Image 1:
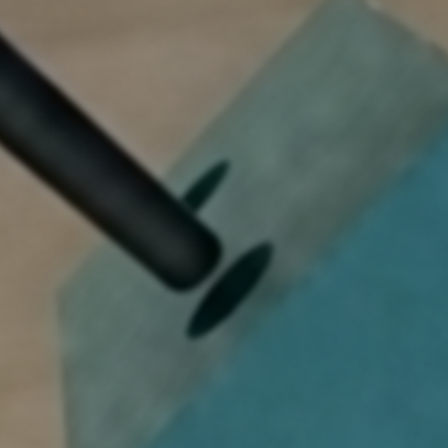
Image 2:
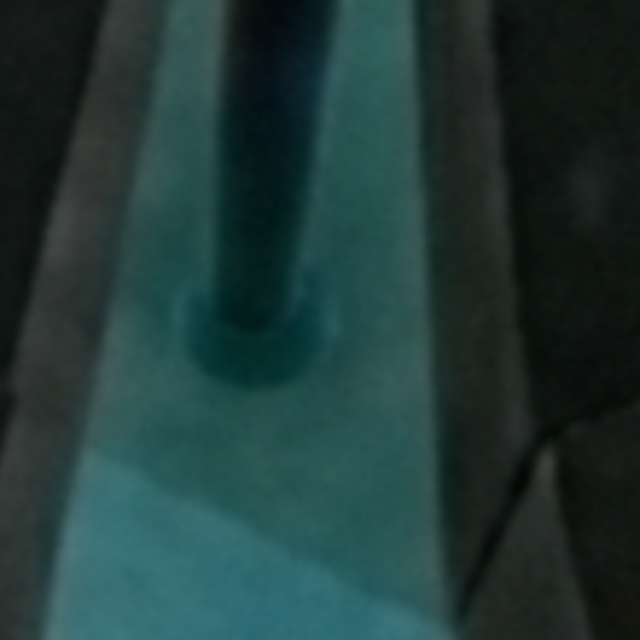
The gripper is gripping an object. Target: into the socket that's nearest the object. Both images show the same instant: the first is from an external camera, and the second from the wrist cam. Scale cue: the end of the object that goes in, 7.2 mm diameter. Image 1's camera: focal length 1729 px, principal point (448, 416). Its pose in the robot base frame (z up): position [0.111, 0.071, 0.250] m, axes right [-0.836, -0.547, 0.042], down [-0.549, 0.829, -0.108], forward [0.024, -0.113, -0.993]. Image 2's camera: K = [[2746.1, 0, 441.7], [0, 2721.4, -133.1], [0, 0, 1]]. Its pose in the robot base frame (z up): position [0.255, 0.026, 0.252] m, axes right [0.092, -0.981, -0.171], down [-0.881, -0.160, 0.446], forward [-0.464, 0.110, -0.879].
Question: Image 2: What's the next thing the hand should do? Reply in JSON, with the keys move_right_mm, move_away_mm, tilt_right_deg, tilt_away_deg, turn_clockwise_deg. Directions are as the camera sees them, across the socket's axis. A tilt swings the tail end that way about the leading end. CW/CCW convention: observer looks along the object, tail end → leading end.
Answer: {"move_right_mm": 0.4, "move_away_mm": 0.3, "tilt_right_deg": -1, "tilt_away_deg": 1, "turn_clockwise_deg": 0}
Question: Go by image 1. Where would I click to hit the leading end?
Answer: (206, 274)
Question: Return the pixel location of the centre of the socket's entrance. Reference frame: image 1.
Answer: (229, 290)
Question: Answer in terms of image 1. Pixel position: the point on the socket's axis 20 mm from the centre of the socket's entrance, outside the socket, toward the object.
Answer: (51, 137)
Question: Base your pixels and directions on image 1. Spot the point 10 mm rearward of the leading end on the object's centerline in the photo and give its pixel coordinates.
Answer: (120, 197)
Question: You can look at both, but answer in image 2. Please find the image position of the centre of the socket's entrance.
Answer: (255, 316)
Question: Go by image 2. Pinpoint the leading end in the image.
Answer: (251, 303)
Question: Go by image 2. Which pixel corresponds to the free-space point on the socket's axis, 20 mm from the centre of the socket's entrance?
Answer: (266, 175)
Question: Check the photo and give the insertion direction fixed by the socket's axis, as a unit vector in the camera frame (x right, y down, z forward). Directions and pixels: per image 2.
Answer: [-0.09, 0.59, 0.80]
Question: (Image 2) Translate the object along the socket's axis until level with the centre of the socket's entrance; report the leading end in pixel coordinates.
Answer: (250, 320)
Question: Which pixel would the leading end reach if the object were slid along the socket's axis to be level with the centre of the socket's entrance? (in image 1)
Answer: (228, 293)
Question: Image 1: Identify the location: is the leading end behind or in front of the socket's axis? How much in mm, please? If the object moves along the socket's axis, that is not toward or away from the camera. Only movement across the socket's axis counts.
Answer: 0 mm
